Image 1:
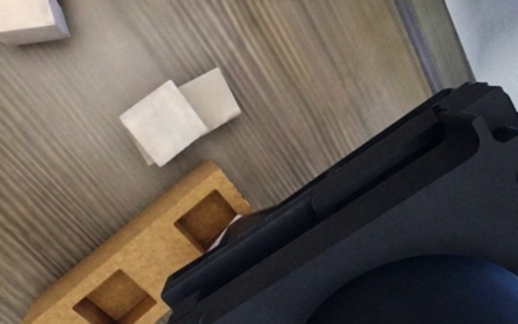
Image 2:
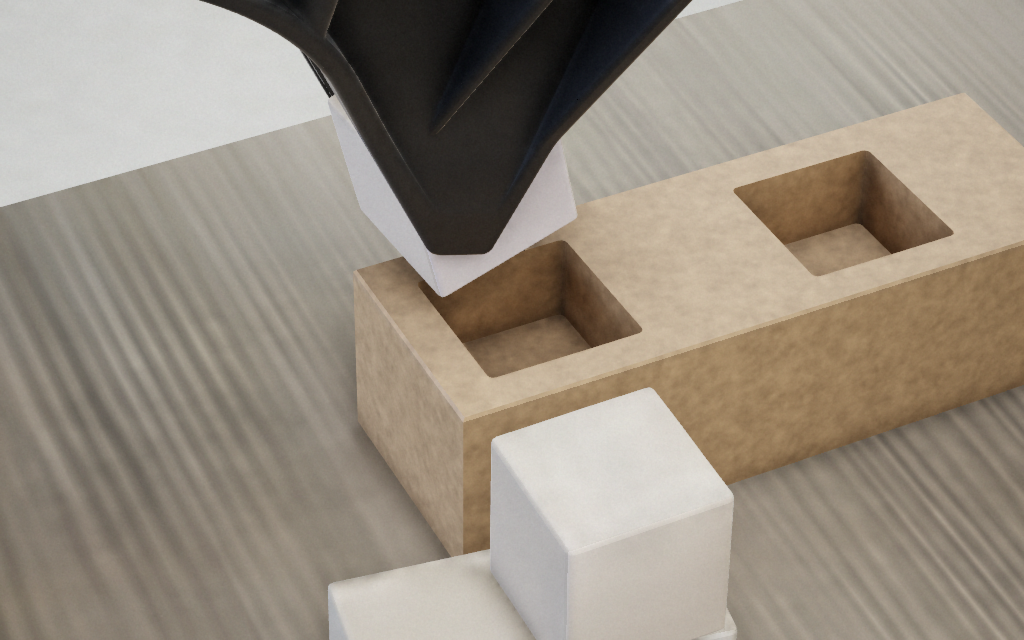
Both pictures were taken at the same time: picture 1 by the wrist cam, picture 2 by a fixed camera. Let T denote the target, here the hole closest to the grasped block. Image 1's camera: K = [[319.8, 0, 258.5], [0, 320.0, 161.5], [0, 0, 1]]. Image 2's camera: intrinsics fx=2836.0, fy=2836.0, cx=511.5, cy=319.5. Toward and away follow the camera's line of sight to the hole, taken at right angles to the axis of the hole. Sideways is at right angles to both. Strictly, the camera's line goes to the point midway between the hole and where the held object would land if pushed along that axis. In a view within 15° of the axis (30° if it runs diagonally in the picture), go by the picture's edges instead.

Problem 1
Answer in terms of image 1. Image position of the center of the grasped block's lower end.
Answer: (238, 250)

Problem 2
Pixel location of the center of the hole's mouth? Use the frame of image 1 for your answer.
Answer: (211, 224)

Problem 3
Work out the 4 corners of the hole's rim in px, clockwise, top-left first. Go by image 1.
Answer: (172, 223), (215, 187), (246, 224), (206, 259)

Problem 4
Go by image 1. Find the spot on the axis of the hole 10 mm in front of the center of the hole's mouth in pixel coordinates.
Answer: (214, 230)

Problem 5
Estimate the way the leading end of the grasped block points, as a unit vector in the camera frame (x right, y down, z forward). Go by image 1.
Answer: [-0.45, 0.07, 0.89]

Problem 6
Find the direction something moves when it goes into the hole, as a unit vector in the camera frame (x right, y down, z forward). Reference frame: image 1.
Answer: [-0.33, -0.15, 0.93]

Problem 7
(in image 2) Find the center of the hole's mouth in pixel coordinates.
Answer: (529, 306)

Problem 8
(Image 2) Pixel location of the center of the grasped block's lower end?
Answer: (468, 212)

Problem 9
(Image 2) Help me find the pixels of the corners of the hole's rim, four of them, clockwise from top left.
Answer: (415, 282), (566, 238), (644, 331), (489, 380)

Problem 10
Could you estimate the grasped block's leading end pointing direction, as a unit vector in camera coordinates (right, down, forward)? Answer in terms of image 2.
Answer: [0.17, 0.63, 0.76]

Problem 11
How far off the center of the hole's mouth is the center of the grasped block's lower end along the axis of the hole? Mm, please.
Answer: 8 mm

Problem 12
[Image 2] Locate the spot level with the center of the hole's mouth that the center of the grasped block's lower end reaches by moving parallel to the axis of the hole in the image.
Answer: (468, 249)

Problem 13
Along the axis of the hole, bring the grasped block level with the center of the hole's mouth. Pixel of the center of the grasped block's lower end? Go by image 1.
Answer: (235, 244)

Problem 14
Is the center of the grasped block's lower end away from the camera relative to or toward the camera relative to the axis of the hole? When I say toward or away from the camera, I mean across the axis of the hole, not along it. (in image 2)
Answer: away

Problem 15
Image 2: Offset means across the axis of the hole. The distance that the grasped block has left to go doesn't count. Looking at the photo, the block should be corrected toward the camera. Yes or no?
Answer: Yes

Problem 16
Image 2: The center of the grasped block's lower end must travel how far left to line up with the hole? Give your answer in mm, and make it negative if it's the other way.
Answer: -11

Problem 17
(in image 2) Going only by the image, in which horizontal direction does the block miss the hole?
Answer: Leftward

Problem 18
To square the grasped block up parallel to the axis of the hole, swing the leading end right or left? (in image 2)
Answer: left

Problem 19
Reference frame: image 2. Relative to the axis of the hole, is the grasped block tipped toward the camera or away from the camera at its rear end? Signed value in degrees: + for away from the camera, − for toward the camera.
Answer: -11

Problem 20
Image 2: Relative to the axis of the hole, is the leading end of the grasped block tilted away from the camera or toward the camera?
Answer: away

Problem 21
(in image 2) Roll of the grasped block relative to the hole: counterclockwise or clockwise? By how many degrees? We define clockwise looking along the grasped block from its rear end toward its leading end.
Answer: counterclockwise, 5°

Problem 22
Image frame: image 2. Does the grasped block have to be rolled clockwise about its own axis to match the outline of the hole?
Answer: yes

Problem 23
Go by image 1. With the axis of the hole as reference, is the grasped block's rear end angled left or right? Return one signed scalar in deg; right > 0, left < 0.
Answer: 13
